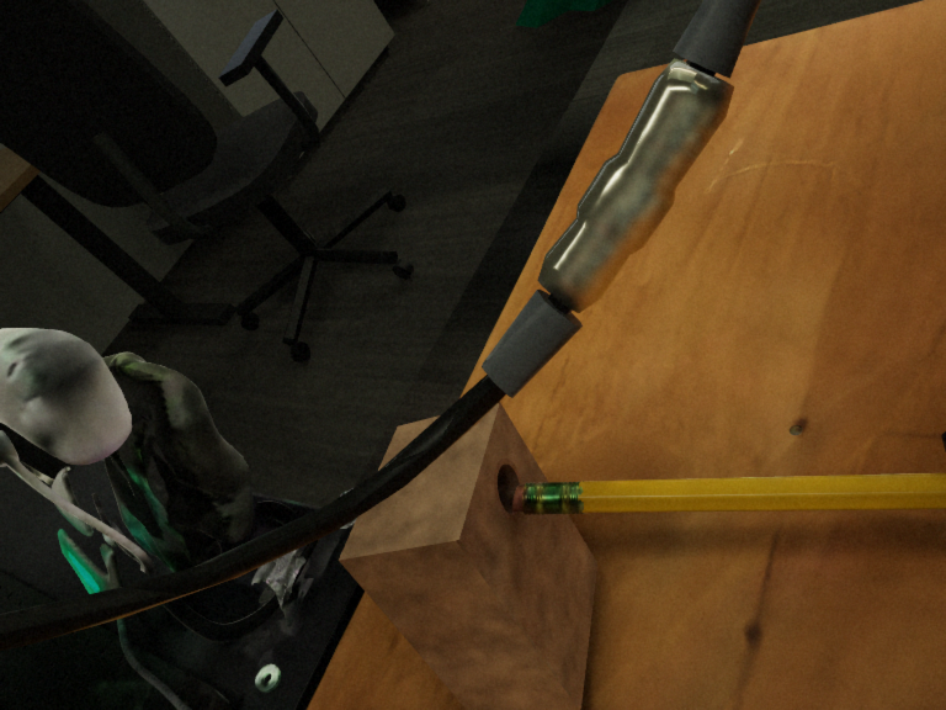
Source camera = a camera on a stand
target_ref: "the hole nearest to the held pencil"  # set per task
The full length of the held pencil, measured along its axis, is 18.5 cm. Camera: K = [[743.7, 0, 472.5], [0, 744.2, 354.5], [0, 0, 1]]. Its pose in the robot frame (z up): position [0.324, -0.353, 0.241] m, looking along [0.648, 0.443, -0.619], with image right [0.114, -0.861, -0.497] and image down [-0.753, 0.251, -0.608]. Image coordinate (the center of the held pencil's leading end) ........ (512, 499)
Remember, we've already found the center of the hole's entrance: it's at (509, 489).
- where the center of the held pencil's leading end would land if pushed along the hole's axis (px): (509, 499)
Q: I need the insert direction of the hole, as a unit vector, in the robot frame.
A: [0.00, 1.00, 0.00]
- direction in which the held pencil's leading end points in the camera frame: [-0.95, 0.08, 0.32]
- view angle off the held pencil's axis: 74.0 degrees
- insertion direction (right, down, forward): [-0.86, 0.25, 0.44]
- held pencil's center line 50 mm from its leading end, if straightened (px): (700, 463)
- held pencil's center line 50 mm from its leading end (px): (710, 496)
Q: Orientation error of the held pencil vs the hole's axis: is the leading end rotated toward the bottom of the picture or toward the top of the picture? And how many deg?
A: up, 9.2 degrees
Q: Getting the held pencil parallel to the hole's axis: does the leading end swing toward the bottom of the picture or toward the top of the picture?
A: down
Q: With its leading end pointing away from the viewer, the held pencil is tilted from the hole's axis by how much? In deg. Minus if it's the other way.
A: -9.7
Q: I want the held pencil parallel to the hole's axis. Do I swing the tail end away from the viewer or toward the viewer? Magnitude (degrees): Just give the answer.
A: toward, 9.7 degrees
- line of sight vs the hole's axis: 64.0 degrees
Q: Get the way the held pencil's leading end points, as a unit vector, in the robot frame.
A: [0.04, 0.97, 0.23]
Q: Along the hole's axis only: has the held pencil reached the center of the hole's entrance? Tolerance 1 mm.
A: yes
